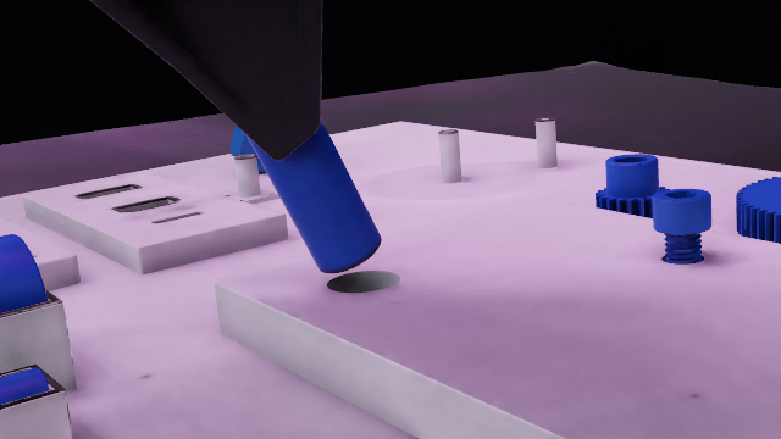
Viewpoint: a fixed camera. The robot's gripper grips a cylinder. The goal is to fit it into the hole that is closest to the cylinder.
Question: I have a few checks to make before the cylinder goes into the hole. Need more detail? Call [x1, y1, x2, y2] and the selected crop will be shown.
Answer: [260, 140, 490, 370]
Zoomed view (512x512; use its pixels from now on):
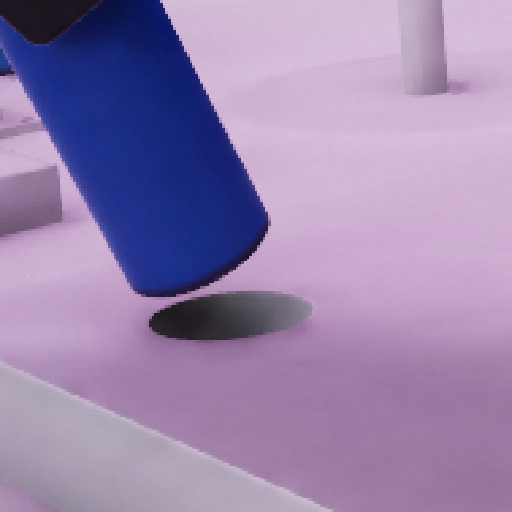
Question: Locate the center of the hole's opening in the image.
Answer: [231, 313]
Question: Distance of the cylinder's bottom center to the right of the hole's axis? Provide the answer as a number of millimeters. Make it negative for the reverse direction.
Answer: -2.5
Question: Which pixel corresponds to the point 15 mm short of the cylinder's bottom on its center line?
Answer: [137, 132]
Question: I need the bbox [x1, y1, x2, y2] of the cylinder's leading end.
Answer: [131, 209, 271, 301]
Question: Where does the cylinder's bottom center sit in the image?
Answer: [201, 254]
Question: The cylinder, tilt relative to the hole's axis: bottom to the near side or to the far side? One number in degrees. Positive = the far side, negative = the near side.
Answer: 10
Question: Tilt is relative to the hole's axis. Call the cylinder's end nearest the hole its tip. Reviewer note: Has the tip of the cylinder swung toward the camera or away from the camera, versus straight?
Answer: The tip has swung 10° away from the camera.
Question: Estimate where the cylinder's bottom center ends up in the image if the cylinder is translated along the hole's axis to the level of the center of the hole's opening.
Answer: [208, 323]
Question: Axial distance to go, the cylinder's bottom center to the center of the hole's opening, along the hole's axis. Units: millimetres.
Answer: 7.4 mm
